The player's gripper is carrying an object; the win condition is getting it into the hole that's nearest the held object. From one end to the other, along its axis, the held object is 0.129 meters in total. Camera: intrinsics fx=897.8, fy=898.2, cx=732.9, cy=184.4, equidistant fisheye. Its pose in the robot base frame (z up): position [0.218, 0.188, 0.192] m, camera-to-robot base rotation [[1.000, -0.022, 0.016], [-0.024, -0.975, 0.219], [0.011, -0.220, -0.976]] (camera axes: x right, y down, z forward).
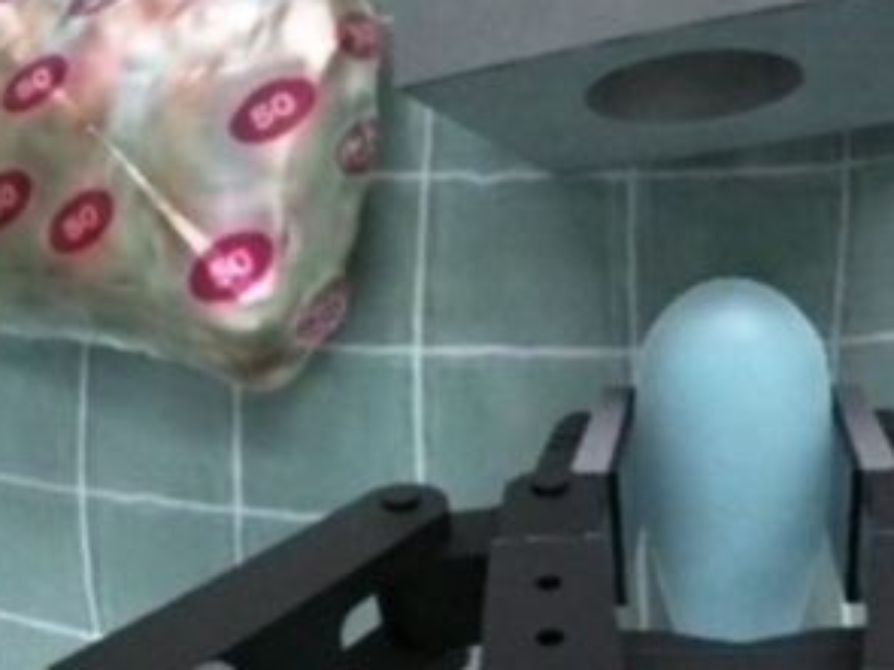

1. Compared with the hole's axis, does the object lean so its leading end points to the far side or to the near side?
Near side
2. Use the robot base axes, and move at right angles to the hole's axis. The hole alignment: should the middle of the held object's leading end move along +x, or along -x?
-x
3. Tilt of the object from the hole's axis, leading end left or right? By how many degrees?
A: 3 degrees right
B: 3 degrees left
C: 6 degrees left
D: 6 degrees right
D
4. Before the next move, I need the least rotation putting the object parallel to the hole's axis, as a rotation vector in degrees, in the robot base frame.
[-3, 0, 6]
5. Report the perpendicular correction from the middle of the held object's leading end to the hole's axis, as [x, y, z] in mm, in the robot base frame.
[-2.0, -0.2, 2.6]
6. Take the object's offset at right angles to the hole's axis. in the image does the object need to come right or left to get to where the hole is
left
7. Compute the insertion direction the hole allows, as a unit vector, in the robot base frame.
[-0.10, 0.99, 0.00]
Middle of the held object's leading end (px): [730, 278]
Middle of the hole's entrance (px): [694, 90]
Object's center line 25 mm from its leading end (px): [733, 433]
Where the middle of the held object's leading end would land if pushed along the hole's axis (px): [707, 93]
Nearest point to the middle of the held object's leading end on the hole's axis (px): [717, 278]
